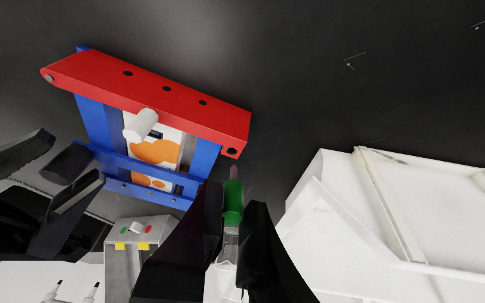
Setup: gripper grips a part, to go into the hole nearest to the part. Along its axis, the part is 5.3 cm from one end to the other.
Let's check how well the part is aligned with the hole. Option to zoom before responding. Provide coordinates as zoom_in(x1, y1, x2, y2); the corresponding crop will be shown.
zoom_in(190, 120, 290, 220)
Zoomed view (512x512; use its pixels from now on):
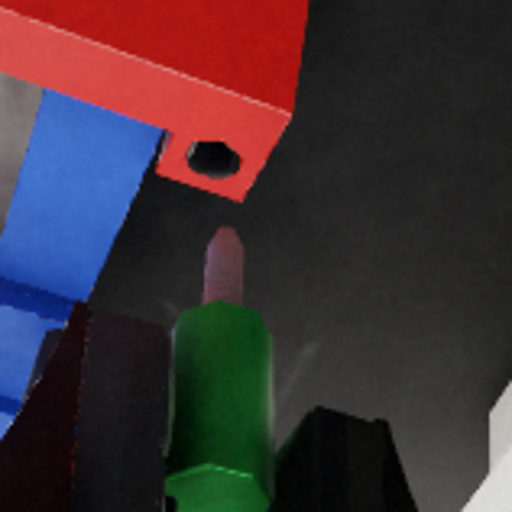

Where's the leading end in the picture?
(226, 232)

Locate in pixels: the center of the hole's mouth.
(212, 160)

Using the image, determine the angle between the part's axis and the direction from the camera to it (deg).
38.5°

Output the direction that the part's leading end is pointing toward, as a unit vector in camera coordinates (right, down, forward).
[0.00, -0.56, 0.83]

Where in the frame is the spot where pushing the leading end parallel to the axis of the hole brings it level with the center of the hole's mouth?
(233, 195)

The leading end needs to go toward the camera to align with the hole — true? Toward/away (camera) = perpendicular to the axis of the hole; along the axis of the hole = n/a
Yes

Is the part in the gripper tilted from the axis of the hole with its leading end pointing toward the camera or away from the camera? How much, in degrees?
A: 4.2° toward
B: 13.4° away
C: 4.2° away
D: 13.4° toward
B

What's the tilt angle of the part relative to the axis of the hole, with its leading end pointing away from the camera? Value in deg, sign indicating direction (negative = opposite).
13.4

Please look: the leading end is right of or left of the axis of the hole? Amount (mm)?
Right, 4.7 mm

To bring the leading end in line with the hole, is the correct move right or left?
Left

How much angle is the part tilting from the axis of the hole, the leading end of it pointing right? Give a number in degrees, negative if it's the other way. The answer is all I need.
-4.5
